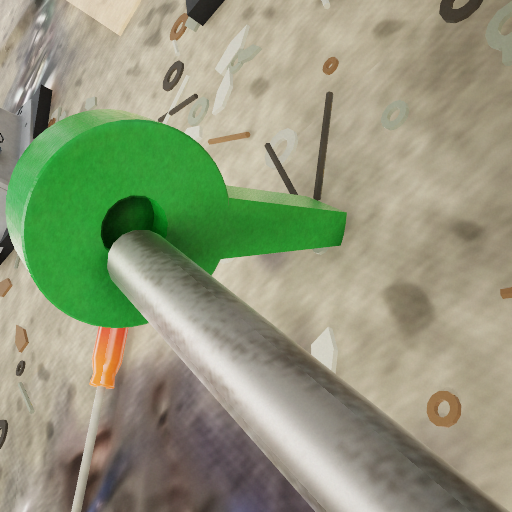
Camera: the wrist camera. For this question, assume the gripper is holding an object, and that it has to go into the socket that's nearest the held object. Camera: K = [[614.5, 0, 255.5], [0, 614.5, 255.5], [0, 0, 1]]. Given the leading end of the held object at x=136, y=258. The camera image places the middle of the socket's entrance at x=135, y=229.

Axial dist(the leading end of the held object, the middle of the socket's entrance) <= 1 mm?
Yes
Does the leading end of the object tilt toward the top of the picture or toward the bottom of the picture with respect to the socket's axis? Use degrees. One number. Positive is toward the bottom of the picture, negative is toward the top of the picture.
-1.1
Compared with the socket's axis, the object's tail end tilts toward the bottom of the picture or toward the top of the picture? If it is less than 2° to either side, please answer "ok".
ok
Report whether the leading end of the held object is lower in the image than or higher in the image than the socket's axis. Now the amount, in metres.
0.0099 m lower
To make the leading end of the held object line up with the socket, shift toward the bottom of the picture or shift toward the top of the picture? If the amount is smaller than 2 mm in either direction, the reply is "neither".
Up
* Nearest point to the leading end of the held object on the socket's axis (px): x=135, y=229
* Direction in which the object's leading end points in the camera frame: [-0.50, -0.32, 0.80]
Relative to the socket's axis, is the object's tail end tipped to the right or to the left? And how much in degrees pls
0.4° right
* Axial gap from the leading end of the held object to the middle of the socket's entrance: 0.0008 m
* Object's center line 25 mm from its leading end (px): x=164, y=285
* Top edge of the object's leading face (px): x=134, y=228
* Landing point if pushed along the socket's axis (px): x=135, y=257
